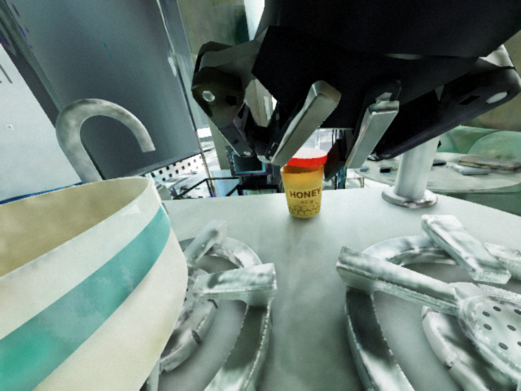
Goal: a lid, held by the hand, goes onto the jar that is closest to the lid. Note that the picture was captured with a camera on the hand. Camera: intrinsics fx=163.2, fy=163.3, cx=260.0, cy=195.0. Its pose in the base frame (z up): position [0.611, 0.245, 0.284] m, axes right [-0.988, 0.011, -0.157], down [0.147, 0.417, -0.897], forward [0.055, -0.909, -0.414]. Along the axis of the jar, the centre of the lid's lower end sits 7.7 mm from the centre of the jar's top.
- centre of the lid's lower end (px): (301, 159)
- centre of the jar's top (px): (301, 166)
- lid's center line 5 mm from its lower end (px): (301, 154)
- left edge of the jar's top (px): (280, 168)
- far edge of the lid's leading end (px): (300, 153)
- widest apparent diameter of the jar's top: 45 px
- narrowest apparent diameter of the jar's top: 12 px
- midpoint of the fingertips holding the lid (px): (300, 170)
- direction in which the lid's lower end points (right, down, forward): [0.02, 0.89, 0.46]
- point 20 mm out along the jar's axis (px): (300, 147)
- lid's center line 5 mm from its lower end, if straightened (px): (300, 154)
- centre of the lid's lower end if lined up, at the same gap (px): (301, 159)
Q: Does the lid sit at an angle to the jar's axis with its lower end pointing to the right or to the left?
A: left
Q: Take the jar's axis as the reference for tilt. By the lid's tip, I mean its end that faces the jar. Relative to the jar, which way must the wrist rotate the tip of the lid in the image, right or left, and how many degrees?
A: Right, 8 degrees
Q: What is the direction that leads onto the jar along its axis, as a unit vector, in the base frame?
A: [0.00, 0.00, -1.00]
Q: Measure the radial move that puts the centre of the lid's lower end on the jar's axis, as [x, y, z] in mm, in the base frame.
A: [0.1, -0.2, 0.0]
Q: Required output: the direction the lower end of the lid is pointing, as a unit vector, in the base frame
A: [0.14, -0.05, -0.99]
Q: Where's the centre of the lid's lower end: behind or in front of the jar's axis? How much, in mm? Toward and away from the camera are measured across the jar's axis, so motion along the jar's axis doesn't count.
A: Can't tell exactly from this view: somewhere between 3.0 mm in front and 13.0 mm behind. A closer look or another angle would help.
